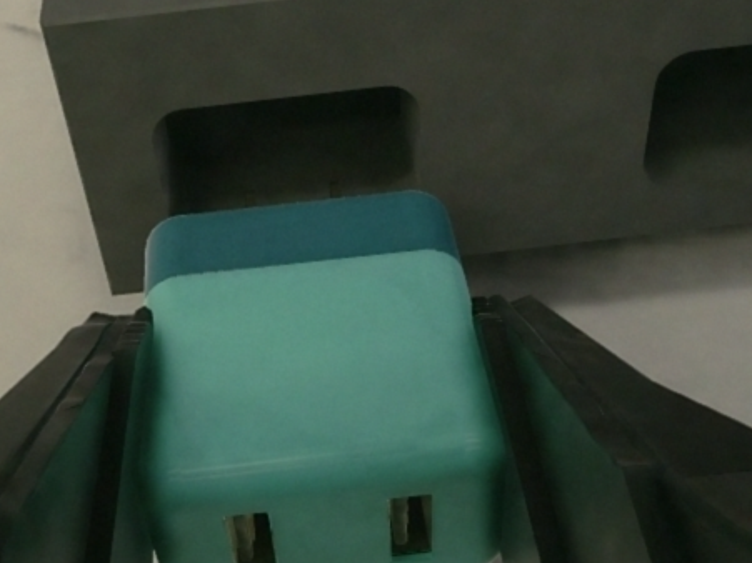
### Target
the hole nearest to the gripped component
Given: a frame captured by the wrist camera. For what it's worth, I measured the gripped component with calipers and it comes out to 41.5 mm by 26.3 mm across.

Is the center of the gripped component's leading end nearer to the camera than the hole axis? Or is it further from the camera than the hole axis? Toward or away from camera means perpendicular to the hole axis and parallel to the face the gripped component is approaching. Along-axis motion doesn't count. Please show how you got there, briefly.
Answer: Leading end at (293, 194), hole at (290, 166)
Gap along the axis ≈ 12.1 mm
Pushed straight in, it lands at (286, 146)
Its miss has a component of 20.6 px nearer to the camera
Scale that way ≈ 4.9 px/mm
Offset = 20.6 / 4.9 = 4.2 mm
Answer: Nearer
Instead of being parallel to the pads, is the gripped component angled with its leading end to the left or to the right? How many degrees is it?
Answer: 3° left
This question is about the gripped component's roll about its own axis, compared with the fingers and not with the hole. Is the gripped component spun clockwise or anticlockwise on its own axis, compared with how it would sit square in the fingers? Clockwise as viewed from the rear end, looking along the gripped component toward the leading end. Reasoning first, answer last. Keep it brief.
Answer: Across its leading end, its midline runs from (246, 199) to (339, 189)
Square in the fingers, that would run from (246, 198) to (339, 190)
So it's rolled about 2° anticlockwise
Answer: Anticlockwise
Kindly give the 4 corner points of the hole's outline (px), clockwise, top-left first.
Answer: (146, 113), (419, 82), (420, 214), (173, 243)
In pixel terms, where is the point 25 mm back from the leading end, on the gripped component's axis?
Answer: (305, 310)
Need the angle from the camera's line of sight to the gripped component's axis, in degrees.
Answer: 39
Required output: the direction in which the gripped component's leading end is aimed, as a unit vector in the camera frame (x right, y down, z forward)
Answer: [-0.07, -0.67, 0.74]
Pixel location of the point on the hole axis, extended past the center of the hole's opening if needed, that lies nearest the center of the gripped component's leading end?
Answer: (296, 215)
